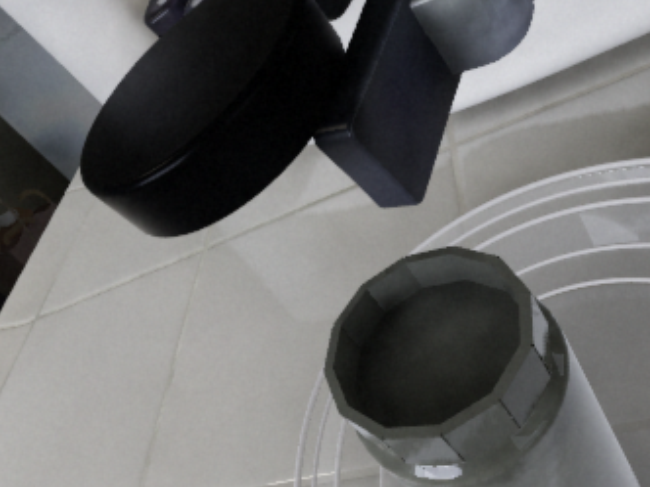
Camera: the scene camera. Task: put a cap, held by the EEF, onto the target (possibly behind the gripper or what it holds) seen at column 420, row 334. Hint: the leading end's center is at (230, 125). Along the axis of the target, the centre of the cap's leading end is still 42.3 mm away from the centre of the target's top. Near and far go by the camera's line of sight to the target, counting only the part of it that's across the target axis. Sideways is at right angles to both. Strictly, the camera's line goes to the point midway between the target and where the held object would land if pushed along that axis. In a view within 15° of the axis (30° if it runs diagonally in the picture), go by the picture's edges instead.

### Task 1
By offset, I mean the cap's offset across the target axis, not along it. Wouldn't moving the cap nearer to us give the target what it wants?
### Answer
Yes
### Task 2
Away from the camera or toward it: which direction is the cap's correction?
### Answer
Toward the camera.
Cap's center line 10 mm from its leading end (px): (188, 82)
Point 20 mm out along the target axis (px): (367, 265)
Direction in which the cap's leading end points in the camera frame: [0.57, 0.54, 0.62]
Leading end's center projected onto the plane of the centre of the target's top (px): (352, 275)
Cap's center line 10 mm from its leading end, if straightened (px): (191, 78)
